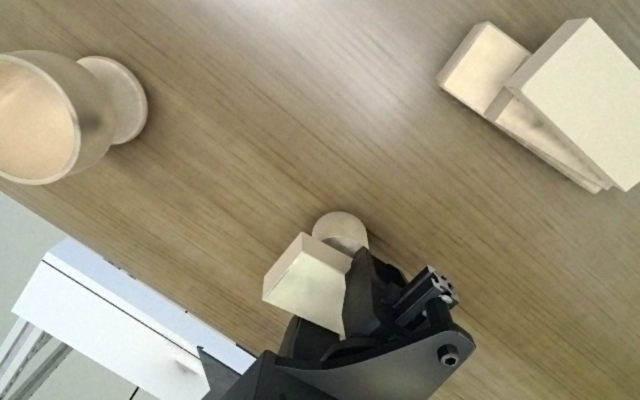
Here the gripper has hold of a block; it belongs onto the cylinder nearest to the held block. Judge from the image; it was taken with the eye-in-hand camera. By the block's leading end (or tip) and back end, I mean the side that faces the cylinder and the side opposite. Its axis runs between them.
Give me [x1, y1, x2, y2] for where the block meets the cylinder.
[210, 120, 470, 380]
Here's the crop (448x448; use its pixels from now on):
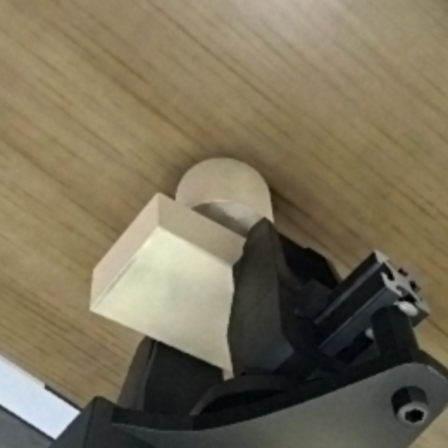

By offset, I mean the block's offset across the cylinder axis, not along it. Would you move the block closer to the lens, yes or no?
Yes

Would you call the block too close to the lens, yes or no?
No

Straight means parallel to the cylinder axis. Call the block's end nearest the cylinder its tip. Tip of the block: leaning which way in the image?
Left

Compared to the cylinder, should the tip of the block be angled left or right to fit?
Right.

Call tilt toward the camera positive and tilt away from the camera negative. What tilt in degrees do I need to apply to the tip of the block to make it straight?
-9°

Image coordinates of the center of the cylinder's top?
(222, 249)

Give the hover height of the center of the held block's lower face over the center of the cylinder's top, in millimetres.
7

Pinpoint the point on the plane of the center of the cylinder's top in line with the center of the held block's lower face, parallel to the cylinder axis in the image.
(221, 266)
